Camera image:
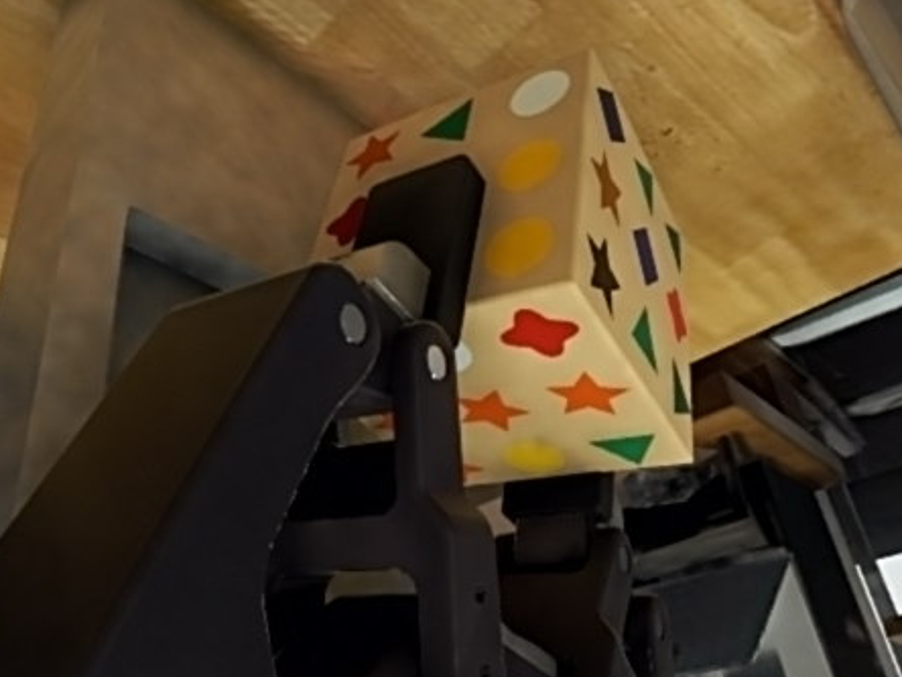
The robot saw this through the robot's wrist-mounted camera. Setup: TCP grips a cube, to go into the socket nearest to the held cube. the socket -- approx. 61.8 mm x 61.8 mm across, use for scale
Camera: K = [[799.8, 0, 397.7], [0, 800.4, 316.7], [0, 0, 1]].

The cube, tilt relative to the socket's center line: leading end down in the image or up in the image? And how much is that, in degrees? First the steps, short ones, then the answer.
Leading end at (389, 317)
50 mm back along its center line: (605, 265)
If it were straight, that would be at (582, 206)
The difference has a component of 63.2 px down in the image
At about 5.28 px/mm, that's 63.2 / 5.28 = 12.0 mm
Its tail end leans asin(12.0 / 50) = 14° that way, so its leading end points up in the image
Answer: up, 14°

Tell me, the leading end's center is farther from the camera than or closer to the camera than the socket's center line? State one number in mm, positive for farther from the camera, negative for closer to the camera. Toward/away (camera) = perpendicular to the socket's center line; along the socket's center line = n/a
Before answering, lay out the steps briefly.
Leading end at (389, 317), socket at (244, 380)
Gap along the axis ≈ 22.4 mm
Pushed straight in, it lands at (319, 357)
Its miss has a component of 76.4 px farther from the camera
Scale that way ≈ 2.94 px/mm
Offset = 76.4 / 2.94 = 26.0 mm
Answer: 26.0

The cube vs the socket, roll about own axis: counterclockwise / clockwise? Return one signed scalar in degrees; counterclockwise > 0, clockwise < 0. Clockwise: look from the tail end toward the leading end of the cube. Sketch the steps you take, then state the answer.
Across its leading end, its midline runs from (362, 428) to (411, 225)
Matched to the socket, that would run from (378, 439) to (398, 210)
So it's rolled about 12° clockwise
Answer: -12

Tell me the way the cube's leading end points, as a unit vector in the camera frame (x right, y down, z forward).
[-0.83, 0.19, 0.53]

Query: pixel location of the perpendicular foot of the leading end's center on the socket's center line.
(318, 336)
